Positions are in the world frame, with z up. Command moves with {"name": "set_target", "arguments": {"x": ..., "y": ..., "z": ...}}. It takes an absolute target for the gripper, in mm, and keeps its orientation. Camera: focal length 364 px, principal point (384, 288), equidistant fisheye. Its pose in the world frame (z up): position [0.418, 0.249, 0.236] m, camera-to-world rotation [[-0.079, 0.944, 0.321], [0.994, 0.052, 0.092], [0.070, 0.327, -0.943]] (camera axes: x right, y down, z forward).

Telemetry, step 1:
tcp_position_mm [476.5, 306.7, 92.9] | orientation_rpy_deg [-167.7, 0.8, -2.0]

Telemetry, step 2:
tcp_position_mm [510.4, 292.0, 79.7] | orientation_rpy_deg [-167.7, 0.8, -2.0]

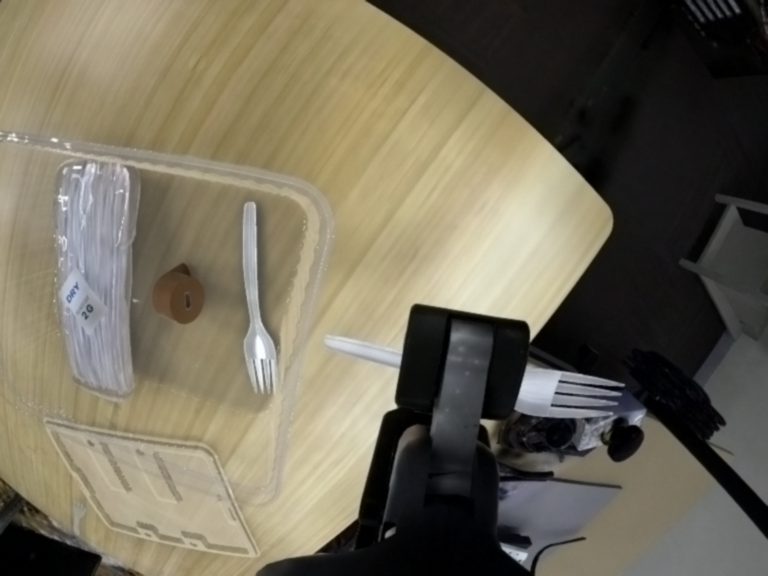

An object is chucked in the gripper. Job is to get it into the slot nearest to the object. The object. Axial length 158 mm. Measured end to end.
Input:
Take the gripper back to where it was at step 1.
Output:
{"name": "set_target", "arguments": {"x": 476.5, "y": 306.7, "z": 92.9}}
